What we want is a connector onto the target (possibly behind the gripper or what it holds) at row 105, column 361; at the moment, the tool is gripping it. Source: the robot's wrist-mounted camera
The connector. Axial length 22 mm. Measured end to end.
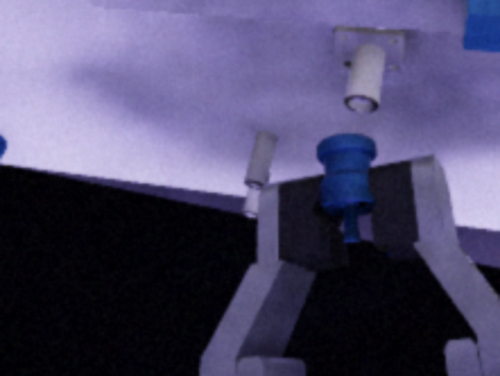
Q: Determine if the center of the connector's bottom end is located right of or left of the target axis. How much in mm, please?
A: left, 1.9 mm

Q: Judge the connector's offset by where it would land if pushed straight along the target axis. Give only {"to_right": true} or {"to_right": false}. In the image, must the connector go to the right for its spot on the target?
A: {"to_right": true}

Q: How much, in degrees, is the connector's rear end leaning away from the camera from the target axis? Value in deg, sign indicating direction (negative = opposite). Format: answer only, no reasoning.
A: 0

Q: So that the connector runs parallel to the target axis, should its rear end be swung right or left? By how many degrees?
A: left, 12°

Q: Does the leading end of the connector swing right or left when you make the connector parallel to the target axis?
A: right
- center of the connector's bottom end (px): [346, 144]
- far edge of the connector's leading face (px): [344, 155]
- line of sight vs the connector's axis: 68°
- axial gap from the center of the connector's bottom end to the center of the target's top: 10.2 mm
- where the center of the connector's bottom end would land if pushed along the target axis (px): [352, 105]
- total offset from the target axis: 2.1 mm
